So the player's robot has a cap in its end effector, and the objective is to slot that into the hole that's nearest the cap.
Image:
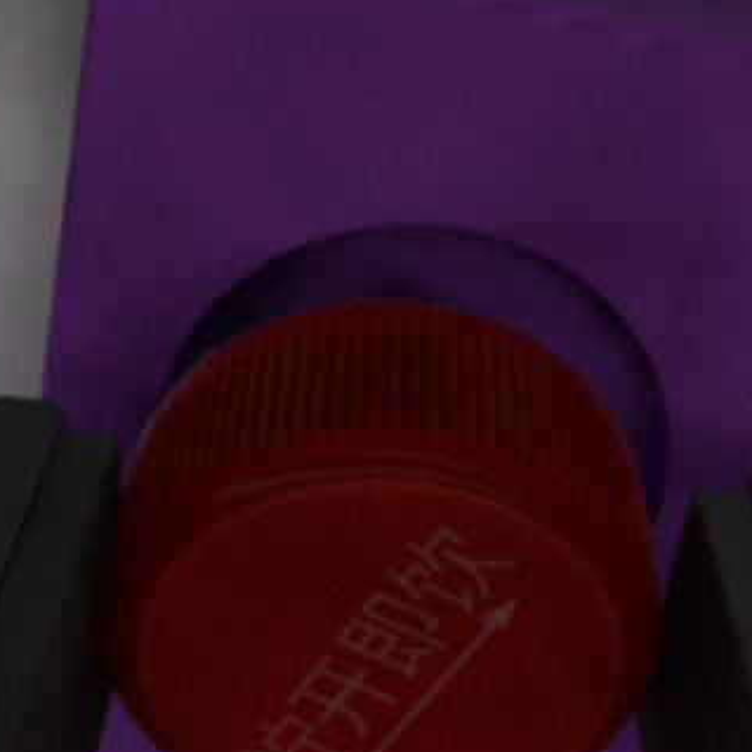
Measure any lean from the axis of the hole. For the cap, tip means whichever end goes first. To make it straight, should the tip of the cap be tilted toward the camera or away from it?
The tip should be tilted 6.9° away from the camera.

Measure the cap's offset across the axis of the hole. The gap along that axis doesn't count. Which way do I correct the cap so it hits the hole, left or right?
right

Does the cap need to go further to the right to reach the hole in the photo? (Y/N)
Y

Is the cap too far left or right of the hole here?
left

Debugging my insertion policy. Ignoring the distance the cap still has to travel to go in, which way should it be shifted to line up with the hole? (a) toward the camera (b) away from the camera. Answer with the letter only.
b
